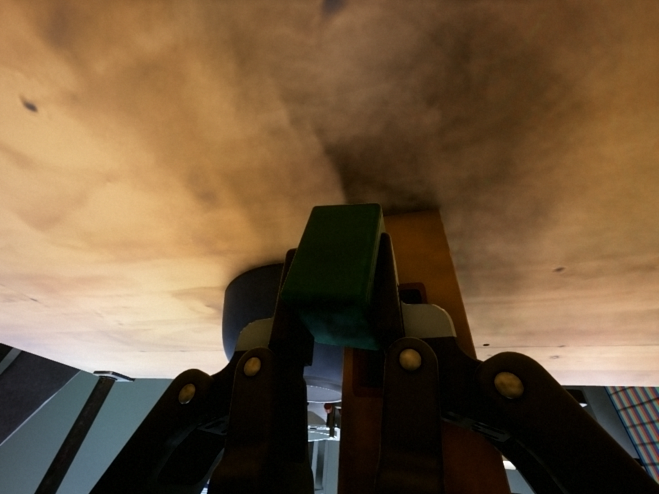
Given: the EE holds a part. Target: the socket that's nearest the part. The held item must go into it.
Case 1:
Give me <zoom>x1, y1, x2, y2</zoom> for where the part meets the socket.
<zoom>240, 200, 490, 450</zoom>
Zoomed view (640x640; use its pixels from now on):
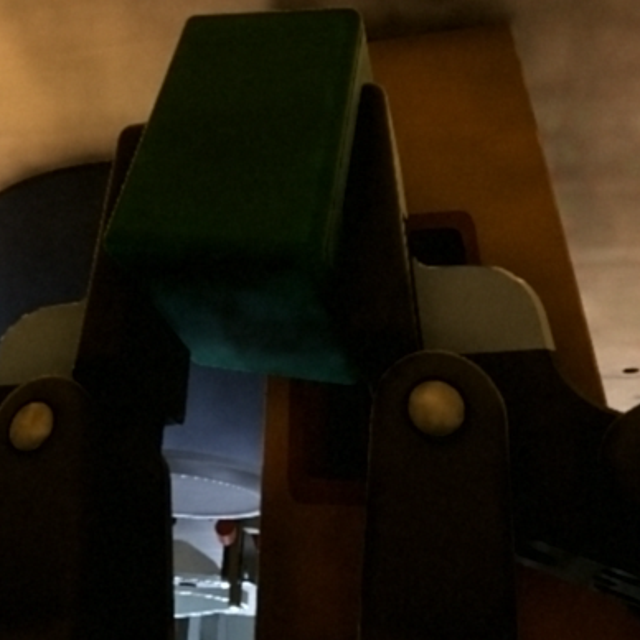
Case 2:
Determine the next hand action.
Roll the part 9° anticlockwise, as seen from its tail end. Move the part 8.9 mm to the right and 12.6 mm nearer to the camera. Then slide it straight in.
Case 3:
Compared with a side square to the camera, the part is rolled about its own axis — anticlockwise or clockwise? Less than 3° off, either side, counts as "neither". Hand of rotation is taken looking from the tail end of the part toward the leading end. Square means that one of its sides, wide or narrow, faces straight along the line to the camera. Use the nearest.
Clockwise
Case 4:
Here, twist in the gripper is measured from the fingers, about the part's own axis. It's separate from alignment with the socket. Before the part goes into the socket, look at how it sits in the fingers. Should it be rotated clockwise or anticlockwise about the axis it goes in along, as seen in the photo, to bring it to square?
It should be rotated anticlockwise.
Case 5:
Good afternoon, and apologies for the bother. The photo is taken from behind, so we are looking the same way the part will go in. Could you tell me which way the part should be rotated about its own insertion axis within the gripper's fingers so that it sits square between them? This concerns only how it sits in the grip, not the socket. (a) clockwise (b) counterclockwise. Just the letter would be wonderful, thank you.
b
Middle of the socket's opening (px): (388, 342)
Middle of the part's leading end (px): (296, 257)
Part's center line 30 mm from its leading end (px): (250, 142)
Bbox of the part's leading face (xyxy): [191, 157, 389, 390]
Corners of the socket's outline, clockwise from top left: (305, 238), (461, 226), (499, 481), (302, 478)
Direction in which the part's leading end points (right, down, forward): [0.27, 0.63, 0.73]
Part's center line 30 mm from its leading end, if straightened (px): (246, 144)
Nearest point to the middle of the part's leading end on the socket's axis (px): (377, 307)
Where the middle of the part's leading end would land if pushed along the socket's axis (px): (312, 293)
